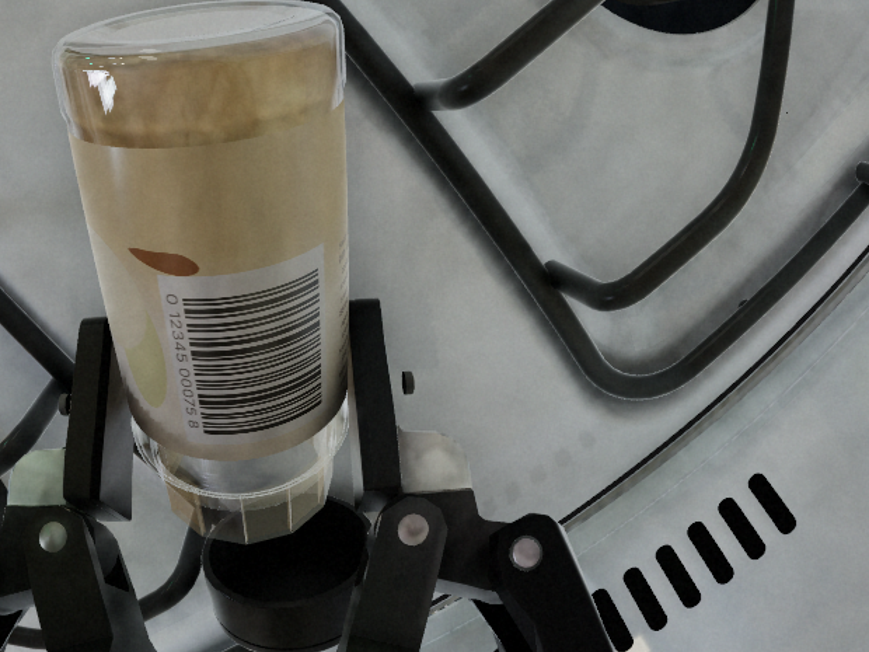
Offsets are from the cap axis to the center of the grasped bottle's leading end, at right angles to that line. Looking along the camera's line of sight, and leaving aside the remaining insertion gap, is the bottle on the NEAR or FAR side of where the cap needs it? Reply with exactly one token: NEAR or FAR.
NEAR

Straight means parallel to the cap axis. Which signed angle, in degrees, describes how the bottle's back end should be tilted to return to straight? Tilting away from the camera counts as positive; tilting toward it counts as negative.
+12°

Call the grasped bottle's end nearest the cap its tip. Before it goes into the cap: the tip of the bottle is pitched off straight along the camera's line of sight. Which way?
Away from the lens

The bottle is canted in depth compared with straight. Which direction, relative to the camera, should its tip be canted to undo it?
Toward the camera

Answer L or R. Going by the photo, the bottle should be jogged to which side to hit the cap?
R

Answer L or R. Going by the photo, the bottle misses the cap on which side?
L

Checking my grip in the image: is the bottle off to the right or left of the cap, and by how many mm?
Left, 6.7 mm

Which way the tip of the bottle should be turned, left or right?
It should be turned to the right.
